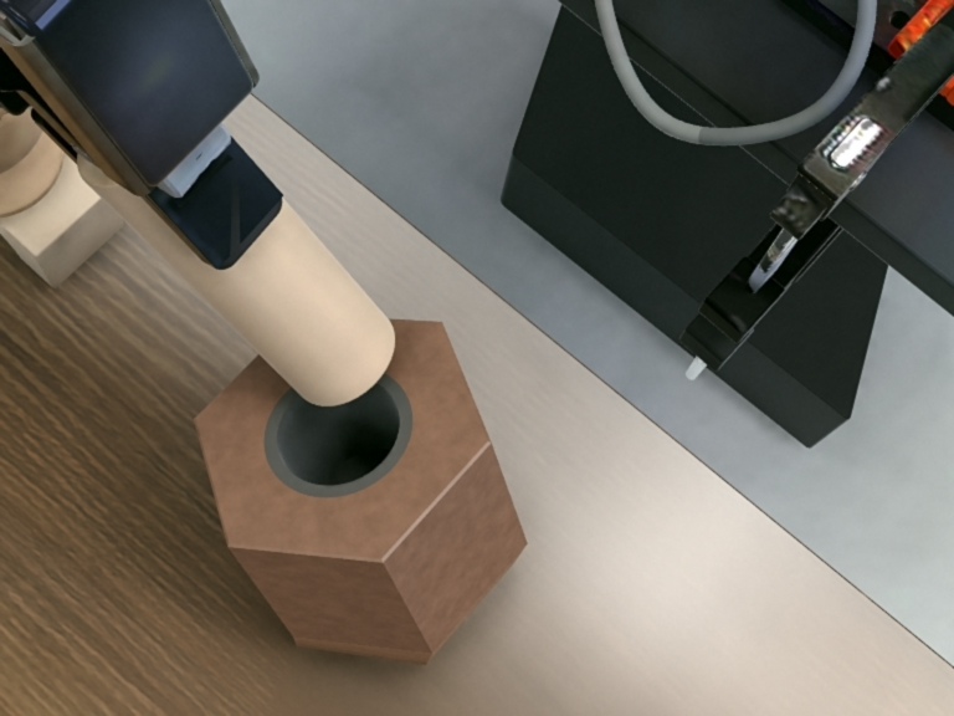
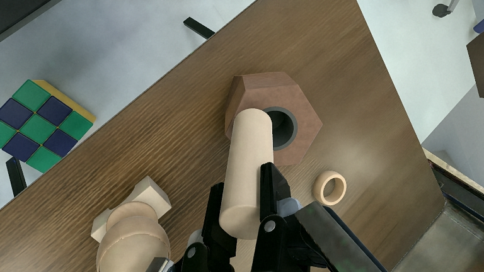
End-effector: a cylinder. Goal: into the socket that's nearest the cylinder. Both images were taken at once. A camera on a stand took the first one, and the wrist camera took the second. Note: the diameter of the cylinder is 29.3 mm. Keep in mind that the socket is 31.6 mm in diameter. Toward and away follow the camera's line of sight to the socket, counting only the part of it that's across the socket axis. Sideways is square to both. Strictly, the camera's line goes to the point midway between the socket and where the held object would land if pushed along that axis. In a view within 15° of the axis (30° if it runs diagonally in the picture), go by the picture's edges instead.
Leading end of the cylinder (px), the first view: [345, 358]
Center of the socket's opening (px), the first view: [337, 429]
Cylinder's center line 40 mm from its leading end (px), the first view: [260, 267]
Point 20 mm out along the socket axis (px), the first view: [316, 387]
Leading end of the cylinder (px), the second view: [252, 124]
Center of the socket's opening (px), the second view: [273, 129]
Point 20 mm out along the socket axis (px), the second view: [278, 139]
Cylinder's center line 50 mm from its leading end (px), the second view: [250, 169]
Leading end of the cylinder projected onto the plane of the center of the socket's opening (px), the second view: [252, 122]
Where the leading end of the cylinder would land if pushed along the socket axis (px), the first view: [349, 366]

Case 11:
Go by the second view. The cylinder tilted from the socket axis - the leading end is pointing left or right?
Right

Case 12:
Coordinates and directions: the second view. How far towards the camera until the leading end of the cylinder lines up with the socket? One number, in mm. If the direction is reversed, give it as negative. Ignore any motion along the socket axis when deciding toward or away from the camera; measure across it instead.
-12

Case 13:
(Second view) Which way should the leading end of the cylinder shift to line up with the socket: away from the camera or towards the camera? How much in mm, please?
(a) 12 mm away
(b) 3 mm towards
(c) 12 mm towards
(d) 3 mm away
a

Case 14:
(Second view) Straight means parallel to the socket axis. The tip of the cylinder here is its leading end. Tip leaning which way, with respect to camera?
Toward the camera.

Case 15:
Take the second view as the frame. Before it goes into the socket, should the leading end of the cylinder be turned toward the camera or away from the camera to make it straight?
away

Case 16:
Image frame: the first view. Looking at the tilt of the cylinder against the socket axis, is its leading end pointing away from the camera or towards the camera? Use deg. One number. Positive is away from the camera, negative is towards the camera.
-9

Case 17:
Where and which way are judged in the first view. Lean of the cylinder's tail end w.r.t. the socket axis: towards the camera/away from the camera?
Away
